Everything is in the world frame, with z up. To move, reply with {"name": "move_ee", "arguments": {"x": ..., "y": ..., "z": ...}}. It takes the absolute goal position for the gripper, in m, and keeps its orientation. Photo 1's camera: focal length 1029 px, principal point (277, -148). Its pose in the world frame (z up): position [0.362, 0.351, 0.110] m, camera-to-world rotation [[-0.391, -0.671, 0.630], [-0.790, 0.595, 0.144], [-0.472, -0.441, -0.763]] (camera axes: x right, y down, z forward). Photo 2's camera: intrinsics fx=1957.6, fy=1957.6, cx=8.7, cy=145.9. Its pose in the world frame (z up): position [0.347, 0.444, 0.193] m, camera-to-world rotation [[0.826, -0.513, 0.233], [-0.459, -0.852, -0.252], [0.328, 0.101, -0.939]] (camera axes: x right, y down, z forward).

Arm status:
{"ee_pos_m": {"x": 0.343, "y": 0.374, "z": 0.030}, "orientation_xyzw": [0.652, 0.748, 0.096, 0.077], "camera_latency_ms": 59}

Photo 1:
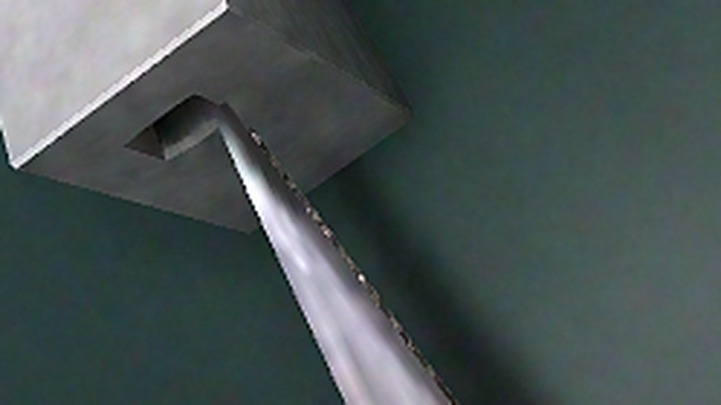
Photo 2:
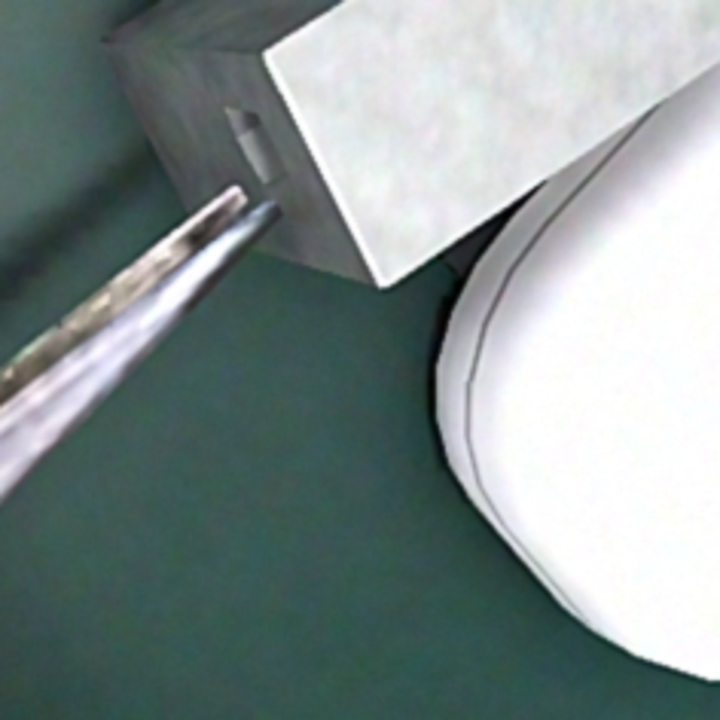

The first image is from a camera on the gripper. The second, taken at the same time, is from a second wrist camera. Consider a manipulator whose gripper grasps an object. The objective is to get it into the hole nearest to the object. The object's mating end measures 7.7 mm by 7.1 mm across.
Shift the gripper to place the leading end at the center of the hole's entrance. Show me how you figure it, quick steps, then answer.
Now at {"x": 0.343, "y": 0.374, "z": 0.030}
Move by {"x": 0.002, "y": 0.005, "z": 0.001}
x: 0.343 + 0.002 = 0.345
y: 0.374 + 0.005 = 0.379
z: 0.030 + 0.001 = 0.031
Final answer: {"name": "move_ee", "arguments": {"x": 0.345, "y": 0.379, "z": 0.031}}
